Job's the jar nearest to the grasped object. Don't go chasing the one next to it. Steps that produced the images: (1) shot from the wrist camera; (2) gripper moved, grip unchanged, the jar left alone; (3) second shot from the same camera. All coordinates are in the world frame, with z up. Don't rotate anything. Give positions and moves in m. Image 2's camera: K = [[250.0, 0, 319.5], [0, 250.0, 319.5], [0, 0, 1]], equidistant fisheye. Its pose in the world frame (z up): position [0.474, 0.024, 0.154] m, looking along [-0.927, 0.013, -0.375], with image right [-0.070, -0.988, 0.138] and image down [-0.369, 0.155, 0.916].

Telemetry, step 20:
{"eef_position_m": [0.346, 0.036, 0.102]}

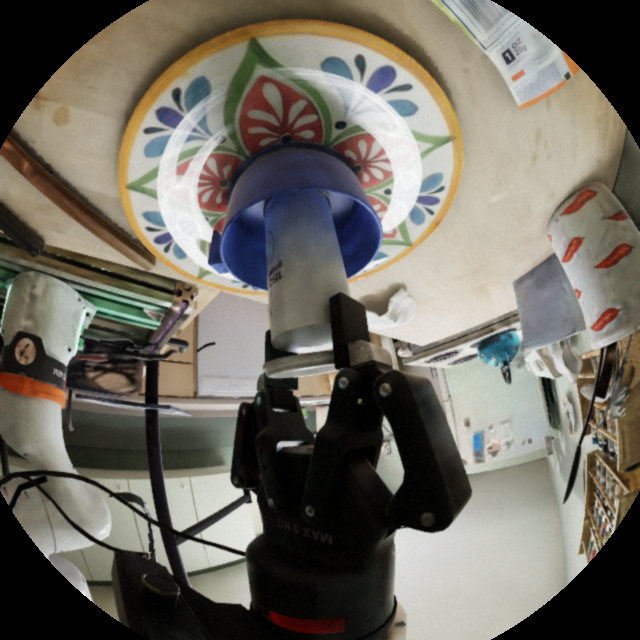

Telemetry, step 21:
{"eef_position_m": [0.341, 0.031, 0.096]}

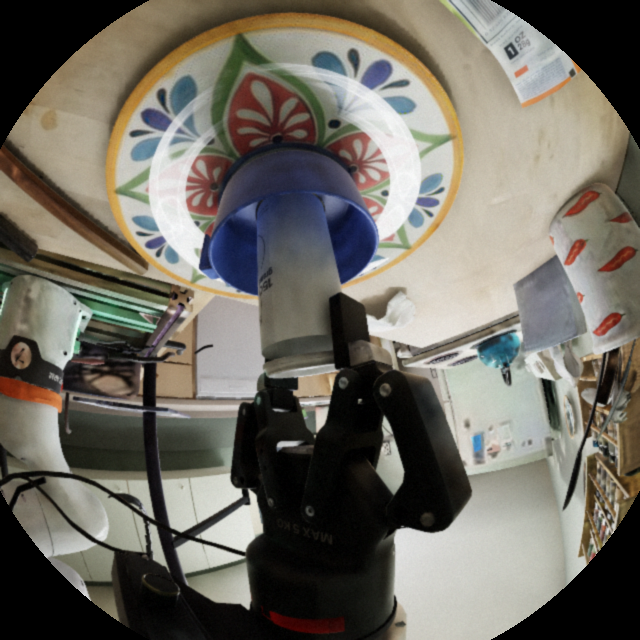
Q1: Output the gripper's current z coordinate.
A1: 0.096 m
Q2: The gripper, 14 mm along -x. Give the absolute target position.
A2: [0.327, 0.031, 0.096]
